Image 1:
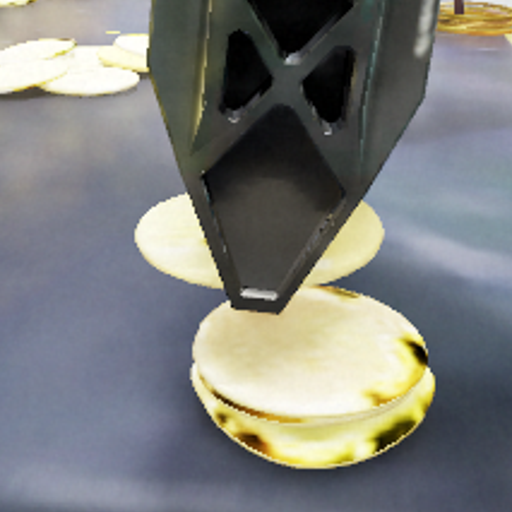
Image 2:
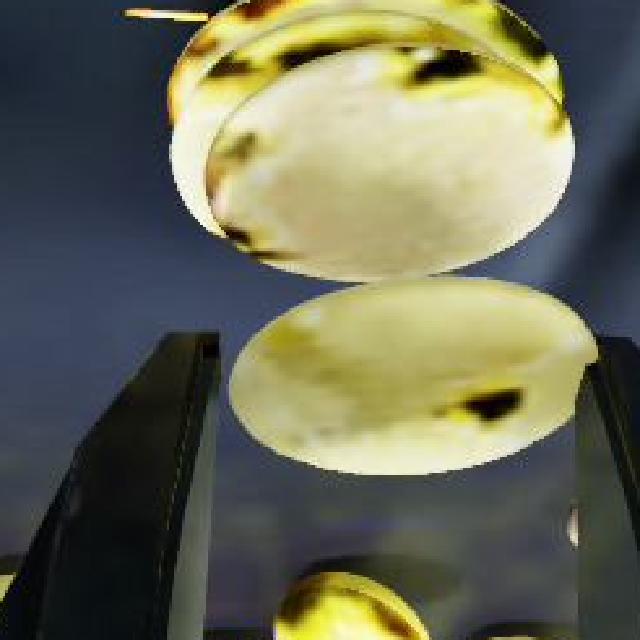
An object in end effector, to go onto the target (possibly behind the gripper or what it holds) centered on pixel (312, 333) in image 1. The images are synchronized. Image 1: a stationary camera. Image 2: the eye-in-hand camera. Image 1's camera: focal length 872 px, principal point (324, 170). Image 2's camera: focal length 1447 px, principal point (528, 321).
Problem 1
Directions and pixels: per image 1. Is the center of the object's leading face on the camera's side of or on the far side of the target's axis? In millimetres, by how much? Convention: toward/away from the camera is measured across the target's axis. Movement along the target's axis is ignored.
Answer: 1.2 mm to the camera's side
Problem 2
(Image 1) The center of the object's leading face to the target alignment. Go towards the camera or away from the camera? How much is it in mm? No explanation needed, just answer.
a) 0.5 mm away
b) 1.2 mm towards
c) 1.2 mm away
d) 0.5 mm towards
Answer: c
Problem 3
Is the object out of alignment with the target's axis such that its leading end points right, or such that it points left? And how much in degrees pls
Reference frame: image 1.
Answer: 1° right
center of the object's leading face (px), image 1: (261, 242)
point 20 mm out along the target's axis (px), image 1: (315, 203)
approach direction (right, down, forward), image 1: [-0.02, 0.94, 0.34]
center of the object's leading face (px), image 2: (414, 365)
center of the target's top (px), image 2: (390, 186)
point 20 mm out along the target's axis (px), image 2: (412, 375)
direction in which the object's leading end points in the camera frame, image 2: [-0.13, -0.85, 0.51]
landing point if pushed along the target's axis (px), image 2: (398, 232)
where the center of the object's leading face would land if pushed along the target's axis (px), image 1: (261, 338)
